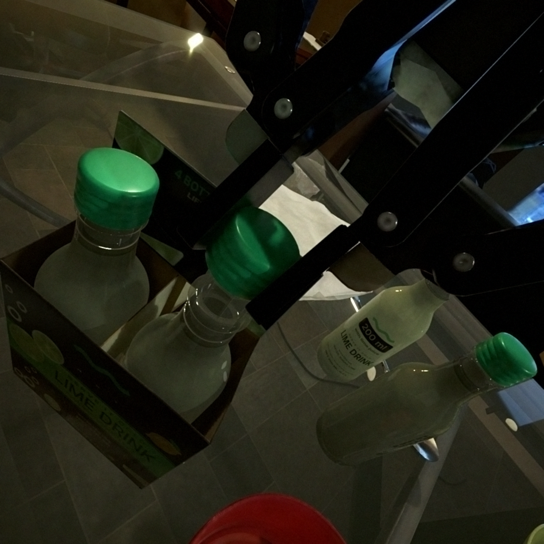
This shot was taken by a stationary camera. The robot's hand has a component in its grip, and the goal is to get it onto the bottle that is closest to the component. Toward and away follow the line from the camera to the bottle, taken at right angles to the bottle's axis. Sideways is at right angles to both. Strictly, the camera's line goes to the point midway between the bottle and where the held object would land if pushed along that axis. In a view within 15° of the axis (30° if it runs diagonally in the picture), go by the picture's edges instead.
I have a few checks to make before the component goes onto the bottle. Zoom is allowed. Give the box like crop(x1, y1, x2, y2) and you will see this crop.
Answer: crop(160, 190, 300, 330)
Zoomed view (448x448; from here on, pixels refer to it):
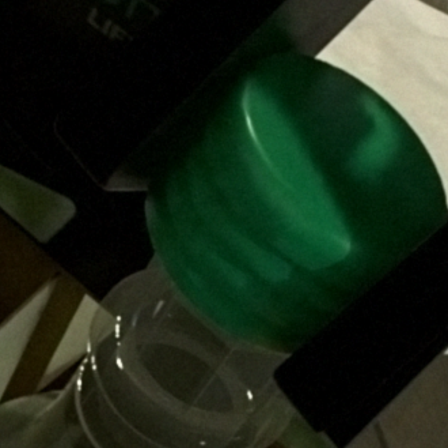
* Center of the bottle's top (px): (254, 278)
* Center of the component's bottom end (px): (255, 249)
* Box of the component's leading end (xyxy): [141, 150, 358, 359]
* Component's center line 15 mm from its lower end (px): (338, 160)
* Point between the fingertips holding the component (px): (226, 269)
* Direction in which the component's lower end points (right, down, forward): [-0.58, 0.56, 0.60]
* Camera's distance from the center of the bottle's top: 11.0 cm
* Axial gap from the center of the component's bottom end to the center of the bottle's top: 4.1 mm
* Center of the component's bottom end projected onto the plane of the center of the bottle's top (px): (239, 273)
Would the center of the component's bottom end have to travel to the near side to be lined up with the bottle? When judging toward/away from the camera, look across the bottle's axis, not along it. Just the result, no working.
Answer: No
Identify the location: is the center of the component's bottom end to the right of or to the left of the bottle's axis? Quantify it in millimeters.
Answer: Left, 1.5 mm
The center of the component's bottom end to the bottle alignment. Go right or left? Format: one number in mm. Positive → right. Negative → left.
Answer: 1.5
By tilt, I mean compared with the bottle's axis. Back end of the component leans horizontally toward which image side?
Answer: Right
